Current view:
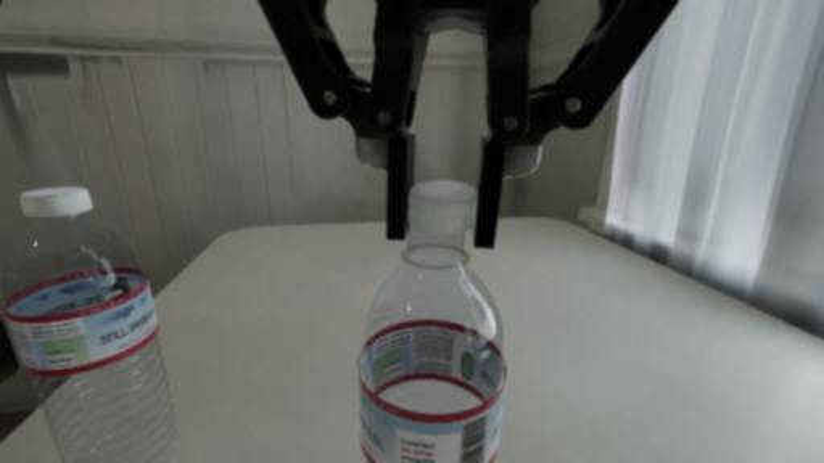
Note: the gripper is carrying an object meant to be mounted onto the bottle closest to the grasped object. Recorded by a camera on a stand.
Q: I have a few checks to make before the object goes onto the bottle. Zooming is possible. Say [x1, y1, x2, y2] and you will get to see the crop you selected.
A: [340, 130, 510, 300]
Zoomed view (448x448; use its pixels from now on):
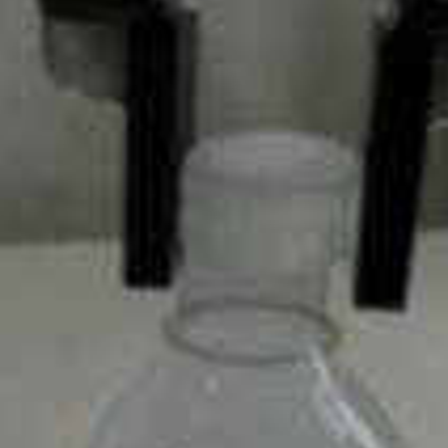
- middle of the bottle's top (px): (254, 264)
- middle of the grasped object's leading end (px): (270, 231)
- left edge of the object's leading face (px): (176, 227)
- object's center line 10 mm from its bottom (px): (273, 169)
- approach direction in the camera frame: [-0.01, 0.96, 0.29]
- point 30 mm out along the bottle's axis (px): (260, 61)
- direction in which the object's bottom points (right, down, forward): [-0.01, 0.89, 0.46]
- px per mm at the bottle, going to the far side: 1.9
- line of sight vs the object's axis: 65°
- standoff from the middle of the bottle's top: 4.5 mm
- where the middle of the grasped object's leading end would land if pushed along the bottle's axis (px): (268, 259)
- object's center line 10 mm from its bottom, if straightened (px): (272, 166)
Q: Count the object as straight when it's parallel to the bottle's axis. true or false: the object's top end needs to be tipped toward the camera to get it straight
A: false
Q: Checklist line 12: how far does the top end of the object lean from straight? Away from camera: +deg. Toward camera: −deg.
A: -10°
